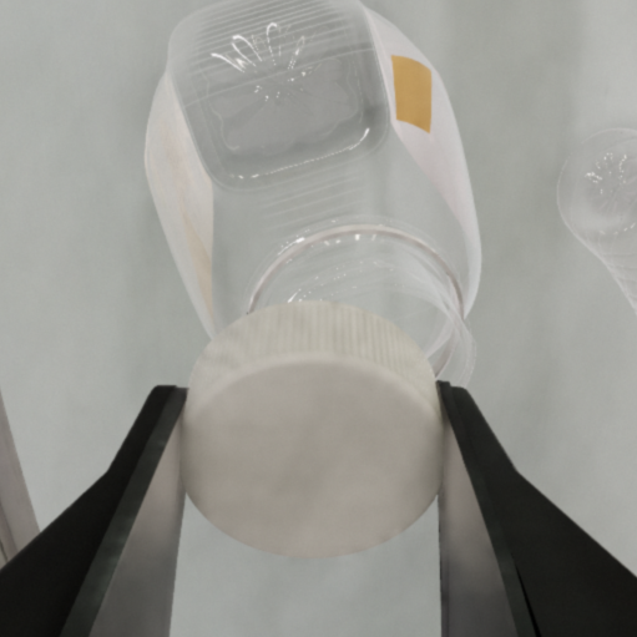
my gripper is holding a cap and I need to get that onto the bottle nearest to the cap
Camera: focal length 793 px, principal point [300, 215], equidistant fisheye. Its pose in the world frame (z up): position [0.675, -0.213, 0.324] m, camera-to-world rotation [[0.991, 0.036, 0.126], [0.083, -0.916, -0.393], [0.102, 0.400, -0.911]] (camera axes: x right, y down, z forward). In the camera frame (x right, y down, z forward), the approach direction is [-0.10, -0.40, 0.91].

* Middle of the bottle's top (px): [371, 376]
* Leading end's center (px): [312, 409]
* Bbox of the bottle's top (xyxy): [266, 284, 474, 454]
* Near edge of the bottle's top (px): [351, 286]
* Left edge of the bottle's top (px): [267, 401]
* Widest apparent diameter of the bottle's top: 210 px
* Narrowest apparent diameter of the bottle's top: 168 px
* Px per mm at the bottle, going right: 5.7
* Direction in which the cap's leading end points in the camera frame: [0.02, -0.38, 0.92]
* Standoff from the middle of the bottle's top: 5.7 mm
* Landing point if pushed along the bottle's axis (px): [308, 390]

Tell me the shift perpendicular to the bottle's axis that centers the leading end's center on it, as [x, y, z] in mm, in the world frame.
[10.8, 3.0, 0.0]

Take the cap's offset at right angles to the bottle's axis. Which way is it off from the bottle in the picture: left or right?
Left

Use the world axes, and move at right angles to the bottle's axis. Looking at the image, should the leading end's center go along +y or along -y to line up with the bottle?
+y

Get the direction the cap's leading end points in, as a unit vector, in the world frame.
[0.12, -0.01, -0.99]

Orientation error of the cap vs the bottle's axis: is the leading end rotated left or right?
Right

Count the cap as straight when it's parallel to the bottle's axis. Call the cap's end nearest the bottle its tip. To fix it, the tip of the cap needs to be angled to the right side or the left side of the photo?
It needs to be angled to the left side.

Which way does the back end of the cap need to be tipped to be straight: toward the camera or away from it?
The back end needs to be tipped away from the camera.

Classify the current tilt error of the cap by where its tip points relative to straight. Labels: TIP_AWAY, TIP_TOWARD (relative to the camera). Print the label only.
TIP_AWAY

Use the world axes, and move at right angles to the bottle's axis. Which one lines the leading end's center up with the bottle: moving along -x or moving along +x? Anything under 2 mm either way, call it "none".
+x
